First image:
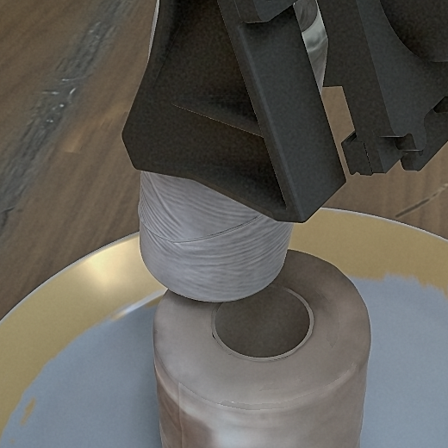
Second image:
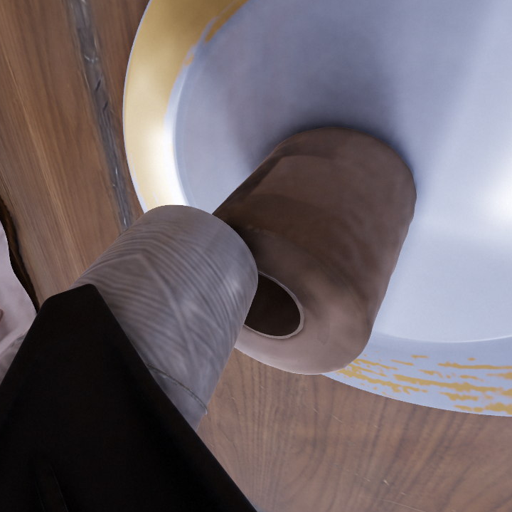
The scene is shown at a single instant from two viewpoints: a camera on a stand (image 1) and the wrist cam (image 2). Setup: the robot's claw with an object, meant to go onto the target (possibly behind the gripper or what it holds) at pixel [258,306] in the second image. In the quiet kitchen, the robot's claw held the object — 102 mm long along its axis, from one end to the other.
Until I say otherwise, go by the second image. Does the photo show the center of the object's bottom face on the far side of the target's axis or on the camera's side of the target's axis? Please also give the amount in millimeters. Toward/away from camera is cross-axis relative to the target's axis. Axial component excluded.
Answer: 8.5 mm to the camera's side
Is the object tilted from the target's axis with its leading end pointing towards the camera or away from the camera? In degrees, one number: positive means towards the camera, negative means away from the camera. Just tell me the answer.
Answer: -3
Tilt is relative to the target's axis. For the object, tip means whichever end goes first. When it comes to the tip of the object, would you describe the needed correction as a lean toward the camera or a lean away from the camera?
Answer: Toward
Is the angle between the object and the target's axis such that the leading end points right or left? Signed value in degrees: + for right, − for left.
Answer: -6
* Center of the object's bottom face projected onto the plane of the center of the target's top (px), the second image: (203, 247)
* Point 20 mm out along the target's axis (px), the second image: (232, 344)
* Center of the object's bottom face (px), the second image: (193, 257)
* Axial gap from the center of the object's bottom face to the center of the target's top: 6.5 mm
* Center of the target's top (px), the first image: (263, 319)
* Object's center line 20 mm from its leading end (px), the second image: (168, 294)
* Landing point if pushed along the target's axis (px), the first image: (212, 266)
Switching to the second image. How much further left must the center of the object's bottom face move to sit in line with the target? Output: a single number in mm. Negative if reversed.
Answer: -28.7
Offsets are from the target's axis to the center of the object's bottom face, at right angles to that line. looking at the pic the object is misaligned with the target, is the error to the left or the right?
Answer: to the left
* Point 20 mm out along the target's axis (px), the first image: (264, 276)
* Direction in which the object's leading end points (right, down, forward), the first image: [-0.18, 0.74, 0.64]
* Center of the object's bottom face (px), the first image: (212, 252)
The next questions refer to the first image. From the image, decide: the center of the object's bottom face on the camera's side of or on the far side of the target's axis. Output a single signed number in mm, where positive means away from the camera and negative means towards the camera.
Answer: 24.9
